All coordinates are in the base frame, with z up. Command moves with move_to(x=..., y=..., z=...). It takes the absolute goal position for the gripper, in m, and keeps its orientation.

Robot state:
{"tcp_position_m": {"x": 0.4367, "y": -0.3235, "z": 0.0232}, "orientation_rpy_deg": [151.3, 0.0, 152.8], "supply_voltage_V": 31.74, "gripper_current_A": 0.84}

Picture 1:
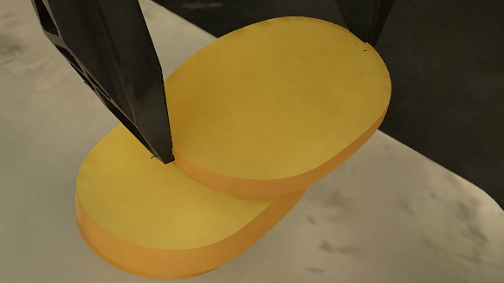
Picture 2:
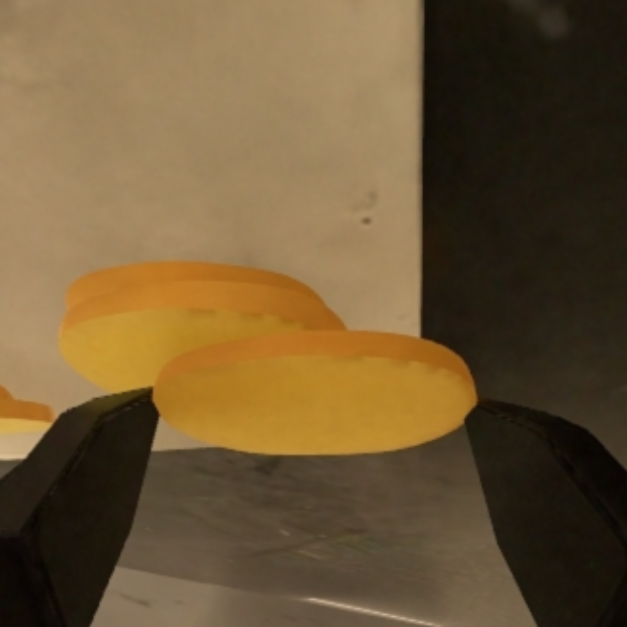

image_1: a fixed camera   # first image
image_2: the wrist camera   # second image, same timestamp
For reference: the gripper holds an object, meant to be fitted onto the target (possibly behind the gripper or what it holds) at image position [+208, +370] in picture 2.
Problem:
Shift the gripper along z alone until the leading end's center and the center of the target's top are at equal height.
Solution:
move_to(x=0.4367, y=-0.3235, z=0.0178)
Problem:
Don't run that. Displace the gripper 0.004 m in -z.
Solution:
move_to(x=0.4367, y=-0.3235, z=0.0192)
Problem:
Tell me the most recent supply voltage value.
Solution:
31.74 V
